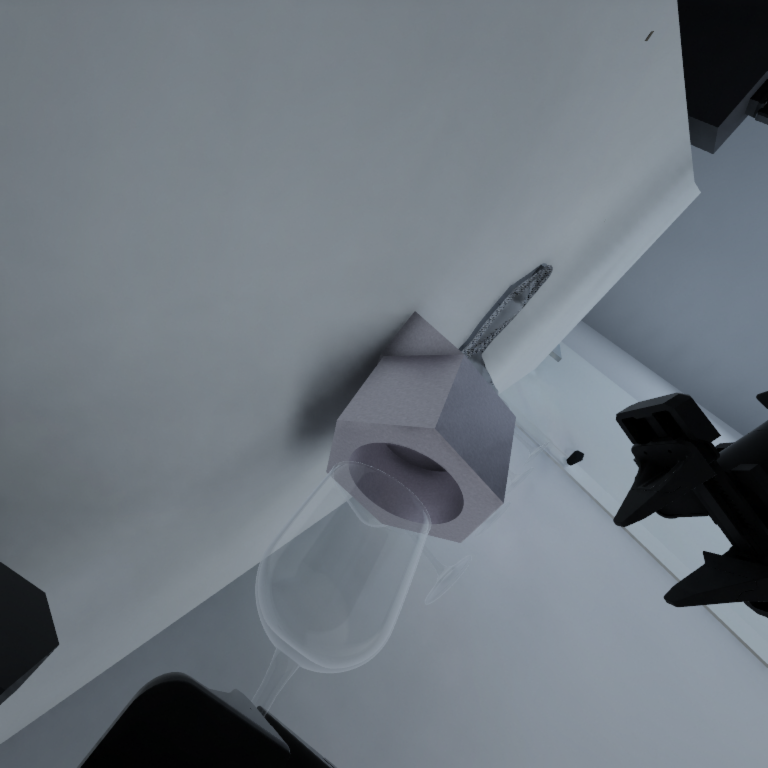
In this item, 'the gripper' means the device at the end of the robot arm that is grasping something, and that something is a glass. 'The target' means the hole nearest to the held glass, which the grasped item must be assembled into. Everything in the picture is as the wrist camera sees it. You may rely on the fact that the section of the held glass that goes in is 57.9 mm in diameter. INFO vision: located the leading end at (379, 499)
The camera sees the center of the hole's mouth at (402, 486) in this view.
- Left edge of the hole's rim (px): (349, 459)
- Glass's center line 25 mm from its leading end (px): (351, 546)
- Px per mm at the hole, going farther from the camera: 1.1
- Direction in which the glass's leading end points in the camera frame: [0.47, -0.60, 0.64]
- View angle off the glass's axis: 66°
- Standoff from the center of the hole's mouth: 9.2 mm
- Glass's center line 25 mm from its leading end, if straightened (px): (356, 548)
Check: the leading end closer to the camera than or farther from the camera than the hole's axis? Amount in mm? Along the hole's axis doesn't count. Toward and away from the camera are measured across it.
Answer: 4.8 mm farther
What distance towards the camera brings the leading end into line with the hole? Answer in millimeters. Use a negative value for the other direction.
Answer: 4.8
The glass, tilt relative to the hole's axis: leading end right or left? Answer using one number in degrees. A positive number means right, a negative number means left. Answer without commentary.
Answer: 5
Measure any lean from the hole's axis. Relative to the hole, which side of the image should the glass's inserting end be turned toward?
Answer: Left
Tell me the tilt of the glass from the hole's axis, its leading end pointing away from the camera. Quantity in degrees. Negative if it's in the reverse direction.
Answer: -4
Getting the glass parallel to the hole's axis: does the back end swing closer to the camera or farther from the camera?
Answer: Closer
